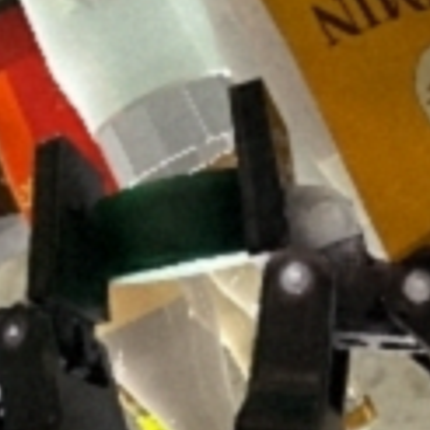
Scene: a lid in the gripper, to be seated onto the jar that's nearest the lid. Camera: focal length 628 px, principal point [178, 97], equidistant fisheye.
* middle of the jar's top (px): [189, 162]
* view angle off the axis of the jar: 82 deg
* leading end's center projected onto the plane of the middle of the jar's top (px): [170, 168]
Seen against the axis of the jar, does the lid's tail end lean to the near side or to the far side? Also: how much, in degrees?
6 deg to the near side
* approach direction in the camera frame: [-0.44, -0.86, 0.24]
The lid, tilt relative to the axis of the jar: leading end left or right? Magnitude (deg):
14 deg right
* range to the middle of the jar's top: 15.0 cm
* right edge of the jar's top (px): [257, 128]
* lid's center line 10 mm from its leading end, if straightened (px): [202, 231]
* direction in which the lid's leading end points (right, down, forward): [-0.20, -0.92, 0.34]
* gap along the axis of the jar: 6.2 mm
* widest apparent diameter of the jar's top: 150 px
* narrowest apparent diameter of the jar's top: 21 px
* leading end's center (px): [182, 192]
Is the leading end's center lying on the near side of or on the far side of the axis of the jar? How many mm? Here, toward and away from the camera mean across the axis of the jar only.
Can't tell exactly from this view: somewhere between 17.0 mm to the near side and 8.0 mm to the far side. I'd look again from closer, or from another side.
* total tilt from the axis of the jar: 16 deg
